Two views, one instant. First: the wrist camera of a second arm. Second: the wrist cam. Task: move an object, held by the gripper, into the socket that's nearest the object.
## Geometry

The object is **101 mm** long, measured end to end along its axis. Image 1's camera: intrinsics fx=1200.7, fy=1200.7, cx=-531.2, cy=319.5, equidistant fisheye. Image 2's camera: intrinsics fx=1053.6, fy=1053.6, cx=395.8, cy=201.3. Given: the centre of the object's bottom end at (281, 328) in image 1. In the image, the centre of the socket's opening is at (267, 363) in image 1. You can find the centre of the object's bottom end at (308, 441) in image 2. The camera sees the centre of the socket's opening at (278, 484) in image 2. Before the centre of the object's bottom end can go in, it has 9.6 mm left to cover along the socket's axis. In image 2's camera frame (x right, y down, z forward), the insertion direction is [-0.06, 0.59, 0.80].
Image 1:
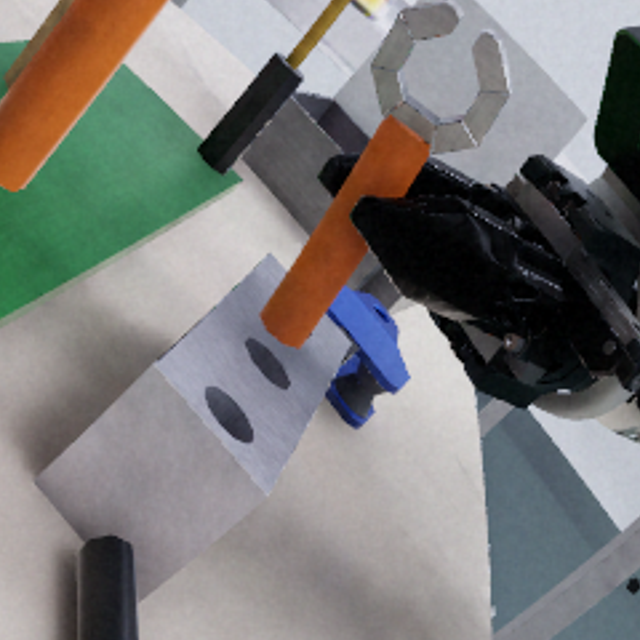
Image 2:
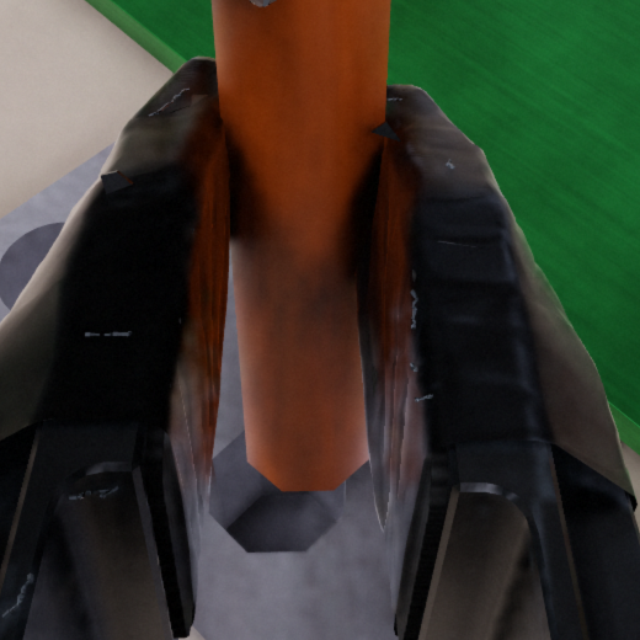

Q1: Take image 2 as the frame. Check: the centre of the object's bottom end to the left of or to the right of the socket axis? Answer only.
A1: Right
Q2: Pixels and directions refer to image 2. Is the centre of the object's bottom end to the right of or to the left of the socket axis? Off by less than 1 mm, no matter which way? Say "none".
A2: Right
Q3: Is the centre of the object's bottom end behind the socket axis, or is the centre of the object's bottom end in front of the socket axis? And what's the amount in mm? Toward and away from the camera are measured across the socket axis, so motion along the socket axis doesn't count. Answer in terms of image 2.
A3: Behind, 1.6 mm
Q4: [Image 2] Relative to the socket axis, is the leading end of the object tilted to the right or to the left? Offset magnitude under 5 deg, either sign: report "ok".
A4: ok
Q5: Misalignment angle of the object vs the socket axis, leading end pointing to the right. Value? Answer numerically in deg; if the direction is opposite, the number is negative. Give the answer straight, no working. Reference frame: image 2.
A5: -1
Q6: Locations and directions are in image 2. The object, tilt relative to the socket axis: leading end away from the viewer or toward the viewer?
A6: Toward
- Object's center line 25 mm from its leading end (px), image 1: (328, 259)
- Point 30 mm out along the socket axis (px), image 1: (340, 290)
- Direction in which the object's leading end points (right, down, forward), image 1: [-0.14, 0.72, 0.68]
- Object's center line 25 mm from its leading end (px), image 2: (306, 303)
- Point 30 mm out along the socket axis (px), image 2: (269, 380)
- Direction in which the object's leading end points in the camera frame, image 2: [-0.05, 0.76, 0.65]
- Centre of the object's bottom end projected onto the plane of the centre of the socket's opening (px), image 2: (309, 470)
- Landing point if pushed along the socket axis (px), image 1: (259, 351)
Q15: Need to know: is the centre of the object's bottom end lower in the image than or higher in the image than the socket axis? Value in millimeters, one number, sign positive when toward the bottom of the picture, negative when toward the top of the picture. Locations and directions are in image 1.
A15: -4.2
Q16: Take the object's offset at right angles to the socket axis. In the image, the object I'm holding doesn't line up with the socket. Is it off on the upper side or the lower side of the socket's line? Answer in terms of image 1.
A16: upper
